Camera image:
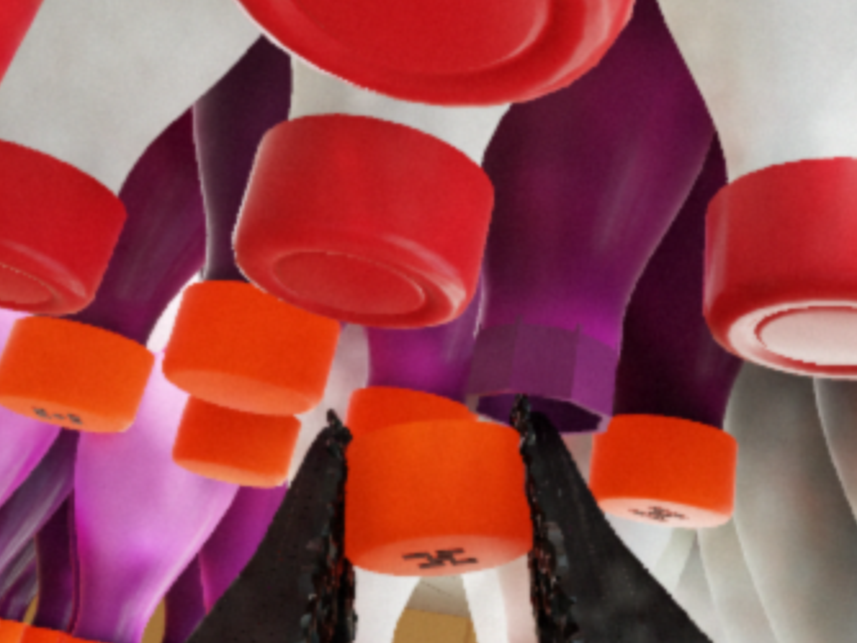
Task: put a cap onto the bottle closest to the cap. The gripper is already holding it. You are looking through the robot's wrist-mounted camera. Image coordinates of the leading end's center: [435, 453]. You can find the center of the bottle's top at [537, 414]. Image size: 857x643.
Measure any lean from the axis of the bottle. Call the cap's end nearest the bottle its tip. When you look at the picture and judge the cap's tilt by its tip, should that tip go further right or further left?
The tip should go further right.

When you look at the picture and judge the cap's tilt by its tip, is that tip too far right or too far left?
The tip is too far left.

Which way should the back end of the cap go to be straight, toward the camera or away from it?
Away from the camera, by 6°.

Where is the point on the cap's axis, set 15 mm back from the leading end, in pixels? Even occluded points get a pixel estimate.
[440, 551]

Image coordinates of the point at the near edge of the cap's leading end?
[434, 420]

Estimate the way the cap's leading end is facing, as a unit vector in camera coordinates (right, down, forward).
[-0.07, -0.83, 0.56]

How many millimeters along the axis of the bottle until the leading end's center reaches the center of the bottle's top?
8.8 mm

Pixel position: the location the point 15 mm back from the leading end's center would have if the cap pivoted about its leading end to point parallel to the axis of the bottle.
[417, 552]

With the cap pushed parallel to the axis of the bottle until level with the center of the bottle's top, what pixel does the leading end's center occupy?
[445, 399]
